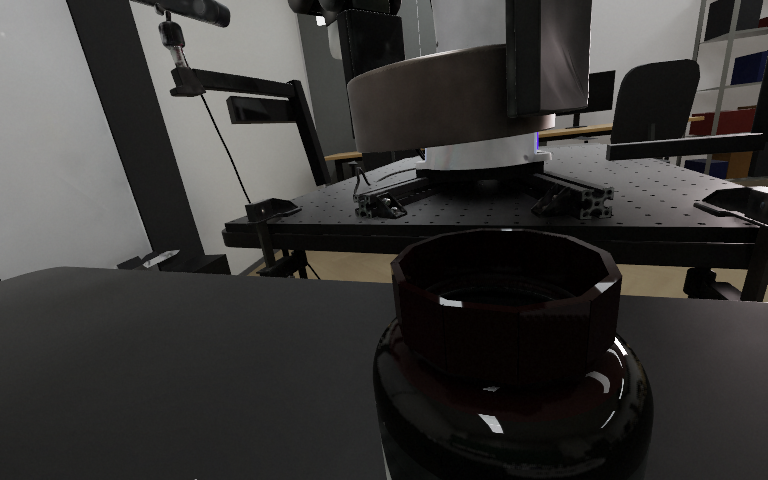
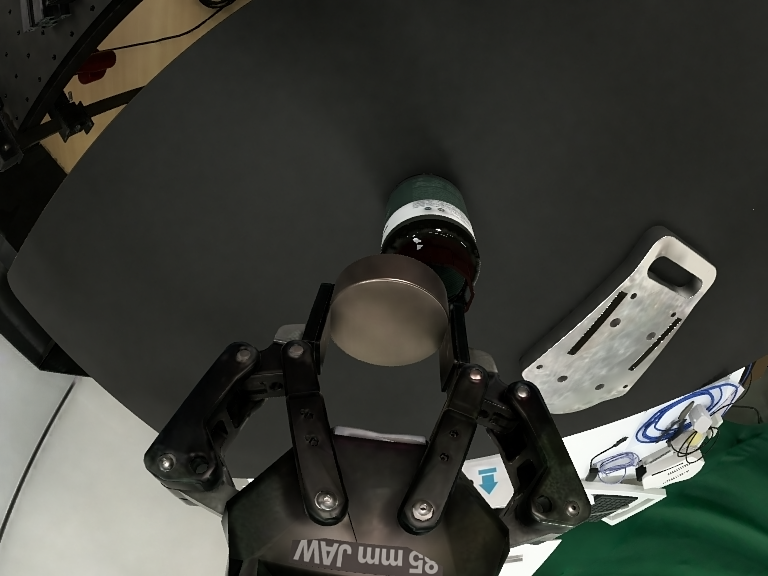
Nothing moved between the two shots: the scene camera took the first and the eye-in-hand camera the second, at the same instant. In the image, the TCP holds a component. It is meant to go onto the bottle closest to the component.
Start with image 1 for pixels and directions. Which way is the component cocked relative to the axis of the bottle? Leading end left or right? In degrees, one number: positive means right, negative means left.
1
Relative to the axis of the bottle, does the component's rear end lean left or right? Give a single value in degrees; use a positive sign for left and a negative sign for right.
1
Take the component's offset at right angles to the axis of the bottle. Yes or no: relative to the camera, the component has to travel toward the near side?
Yes
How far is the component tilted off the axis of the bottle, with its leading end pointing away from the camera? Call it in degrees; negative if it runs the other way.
1
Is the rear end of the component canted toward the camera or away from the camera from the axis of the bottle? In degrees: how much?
1° toward
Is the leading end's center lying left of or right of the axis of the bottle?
left
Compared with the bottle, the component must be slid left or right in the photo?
Right
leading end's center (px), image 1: (449, 139)
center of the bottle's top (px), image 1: (494, 257)
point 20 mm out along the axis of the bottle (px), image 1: (492, 170)
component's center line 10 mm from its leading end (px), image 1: (447, 102)
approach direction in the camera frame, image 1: [0.11, 0.95, 0.30]
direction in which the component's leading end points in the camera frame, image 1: [0.13, 0.94, 0.31]
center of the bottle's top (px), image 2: (432, 296)
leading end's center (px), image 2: (389, 301)
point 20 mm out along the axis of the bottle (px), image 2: (433, 321)
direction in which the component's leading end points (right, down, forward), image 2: [0.07, -0.64, 0.77]
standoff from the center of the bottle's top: 2.63 cm
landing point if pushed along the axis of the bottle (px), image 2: (392, 268)
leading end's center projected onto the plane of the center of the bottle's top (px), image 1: (454, 226)
